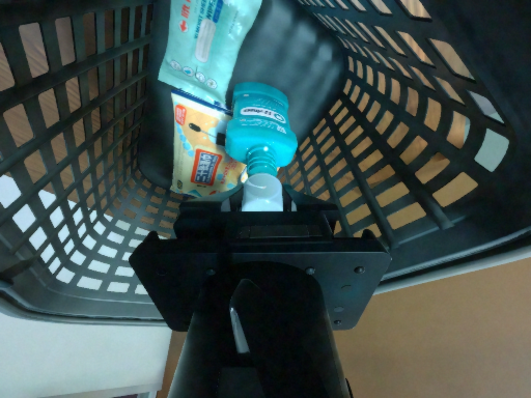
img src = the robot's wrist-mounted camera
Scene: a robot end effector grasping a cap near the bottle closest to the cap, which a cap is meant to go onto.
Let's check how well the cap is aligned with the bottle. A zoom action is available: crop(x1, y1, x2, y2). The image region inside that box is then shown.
crop(220, 120, 330, 230)
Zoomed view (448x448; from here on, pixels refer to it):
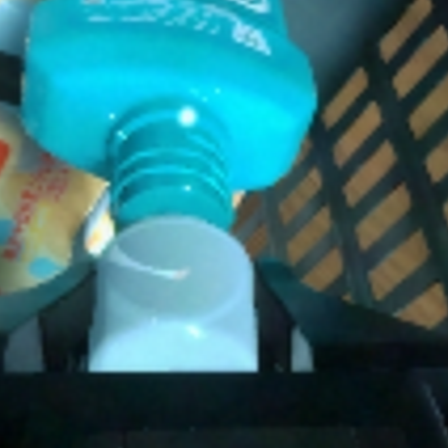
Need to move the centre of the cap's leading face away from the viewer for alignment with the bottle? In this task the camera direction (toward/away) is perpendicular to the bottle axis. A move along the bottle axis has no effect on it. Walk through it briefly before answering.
Leading end at x=173, y=266, bottle at x=171, y=234
Gap along the axis ≈ 7.6 mm
Pushed straight on, it lands at x=172, y=242
Its miss has a component of 7.9 px away from the viewer
Scale that way ≈ 3.17 px/mm
Offset = 7.9 / 3.17 = 2.5 mm
=> No
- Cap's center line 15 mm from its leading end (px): x=172, y=317
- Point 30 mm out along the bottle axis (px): x=174, y=340
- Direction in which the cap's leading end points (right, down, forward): [-0.01, -0.75, 0.66]
